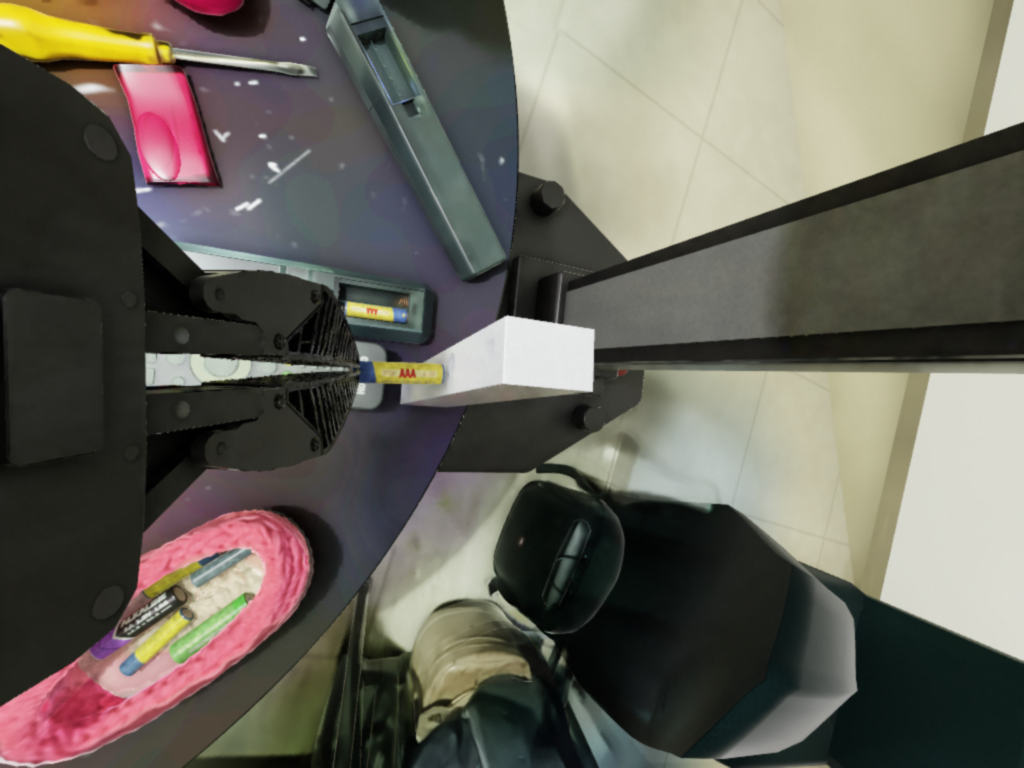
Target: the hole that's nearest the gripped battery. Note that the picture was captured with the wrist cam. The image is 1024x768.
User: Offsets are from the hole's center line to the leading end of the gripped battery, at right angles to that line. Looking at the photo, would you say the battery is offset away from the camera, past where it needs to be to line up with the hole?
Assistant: Yes

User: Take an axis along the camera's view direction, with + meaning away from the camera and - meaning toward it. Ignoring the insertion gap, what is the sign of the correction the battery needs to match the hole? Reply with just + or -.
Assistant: -

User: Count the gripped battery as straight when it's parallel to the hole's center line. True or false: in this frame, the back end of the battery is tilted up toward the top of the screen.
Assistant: False

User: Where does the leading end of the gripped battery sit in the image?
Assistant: (442, 374)

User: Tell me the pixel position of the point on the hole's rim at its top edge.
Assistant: (452, 352)

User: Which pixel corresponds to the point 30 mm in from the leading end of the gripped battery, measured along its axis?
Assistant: (381, 372)

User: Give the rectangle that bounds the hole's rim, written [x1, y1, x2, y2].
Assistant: [448, 352, 455, 376]

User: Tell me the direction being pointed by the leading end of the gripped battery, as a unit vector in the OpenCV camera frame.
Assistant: [0.93, 0.02, 0.38]

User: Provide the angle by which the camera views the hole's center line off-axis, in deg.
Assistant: 75°

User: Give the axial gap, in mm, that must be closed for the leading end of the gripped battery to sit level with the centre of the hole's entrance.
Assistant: 2 mm

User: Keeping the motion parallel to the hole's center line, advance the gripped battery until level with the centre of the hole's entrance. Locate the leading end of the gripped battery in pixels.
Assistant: (446, 374)
